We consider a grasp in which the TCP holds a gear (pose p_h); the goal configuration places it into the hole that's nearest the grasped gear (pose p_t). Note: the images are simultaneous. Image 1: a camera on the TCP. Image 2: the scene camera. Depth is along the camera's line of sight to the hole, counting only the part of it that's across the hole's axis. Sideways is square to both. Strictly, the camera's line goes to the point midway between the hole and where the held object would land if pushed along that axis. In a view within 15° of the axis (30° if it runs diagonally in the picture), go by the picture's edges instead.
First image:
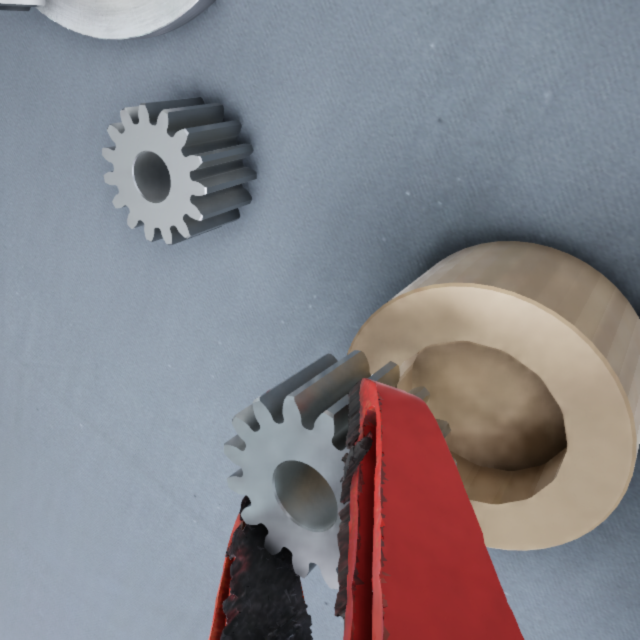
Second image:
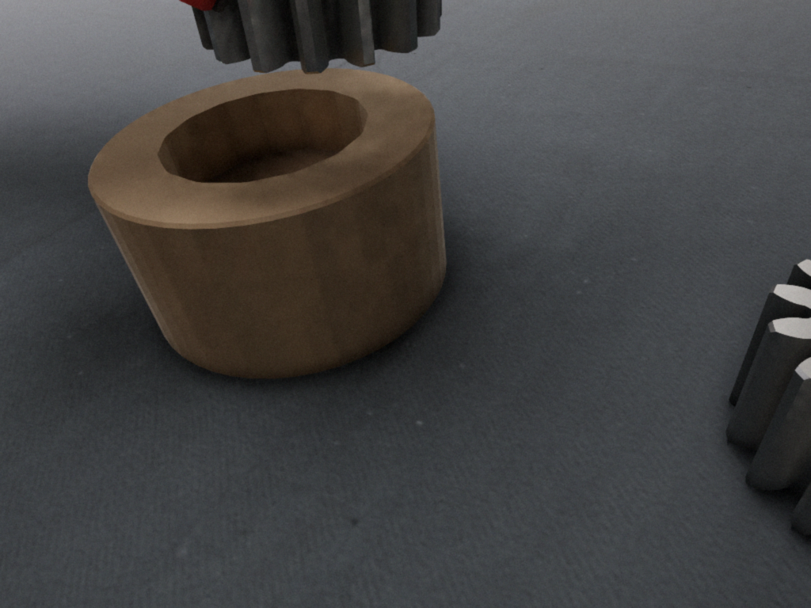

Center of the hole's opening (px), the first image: (471, 425)
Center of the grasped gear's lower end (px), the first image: (368, 437)
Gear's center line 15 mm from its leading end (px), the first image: (332, 470)
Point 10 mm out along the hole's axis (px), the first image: (456, 446)
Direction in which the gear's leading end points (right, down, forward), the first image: [0.56, -0.31, 0.77]
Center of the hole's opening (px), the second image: (264, 130)
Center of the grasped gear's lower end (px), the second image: (323, 27)
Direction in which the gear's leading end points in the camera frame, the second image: [0.05, 0.73, 0.68]
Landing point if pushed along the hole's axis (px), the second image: (343, 131)
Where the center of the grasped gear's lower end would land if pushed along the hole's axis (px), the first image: (403, 398)
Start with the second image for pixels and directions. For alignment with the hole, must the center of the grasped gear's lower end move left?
Yes
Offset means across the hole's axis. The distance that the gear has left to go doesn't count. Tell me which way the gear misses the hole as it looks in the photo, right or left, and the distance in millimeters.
Right, 15.5 millimeters
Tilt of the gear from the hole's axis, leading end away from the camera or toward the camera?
Away
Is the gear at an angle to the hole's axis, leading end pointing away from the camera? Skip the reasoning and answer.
Yes
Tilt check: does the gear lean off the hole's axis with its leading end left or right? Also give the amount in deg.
3 degrees left
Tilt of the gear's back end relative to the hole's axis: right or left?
Right
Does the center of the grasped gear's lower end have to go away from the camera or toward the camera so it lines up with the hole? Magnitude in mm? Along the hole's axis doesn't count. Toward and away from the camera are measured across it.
8.3 mm away
